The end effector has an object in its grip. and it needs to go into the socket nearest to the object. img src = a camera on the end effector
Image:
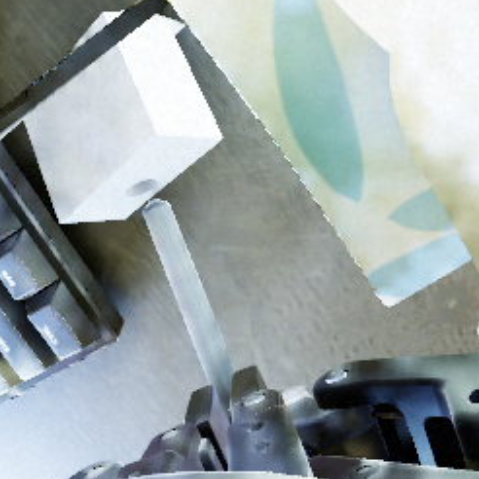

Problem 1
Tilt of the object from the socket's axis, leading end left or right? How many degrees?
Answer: Right, 1 degree
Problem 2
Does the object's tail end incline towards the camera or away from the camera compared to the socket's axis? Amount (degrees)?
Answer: 0 degrees
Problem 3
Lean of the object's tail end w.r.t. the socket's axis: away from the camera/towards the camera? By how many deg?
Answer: 0 degrees
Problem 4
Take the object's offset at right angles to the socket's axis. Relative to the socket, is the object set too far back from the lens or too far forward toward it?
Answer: Too far back from the lens, 9 mm.
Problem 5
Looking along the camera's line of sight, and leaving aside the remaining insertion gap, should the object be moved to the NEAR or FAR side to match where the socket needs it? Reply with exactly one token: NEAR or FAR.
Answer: NEAR
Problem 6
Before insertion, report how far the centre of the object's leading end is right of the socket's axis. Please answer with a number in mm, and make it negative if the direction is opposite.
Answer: 2
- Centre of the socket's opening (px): (141, 187)
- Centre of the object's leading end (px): (152, 200)
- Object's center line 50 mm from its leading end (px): (213, 354)
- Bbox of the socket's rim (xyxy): [125, 179, 157, 196]
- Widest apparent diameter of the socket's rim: 35 px
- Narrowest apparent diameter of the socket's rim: 12 px
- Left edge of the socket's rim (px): (125, 194)
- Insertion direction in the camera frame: [-0.37, -0.91, 0.17]
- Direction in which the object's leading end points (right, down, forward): [-0.36, -0.92, 0.17]
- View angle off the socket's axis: 69 degrees
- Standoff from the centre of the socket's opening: 2 mm
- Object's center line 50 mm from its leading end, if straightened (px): (215, 353)
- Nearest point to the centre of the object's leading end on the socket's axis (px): (143, 193)
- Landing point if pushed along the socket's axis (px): (150, 195)
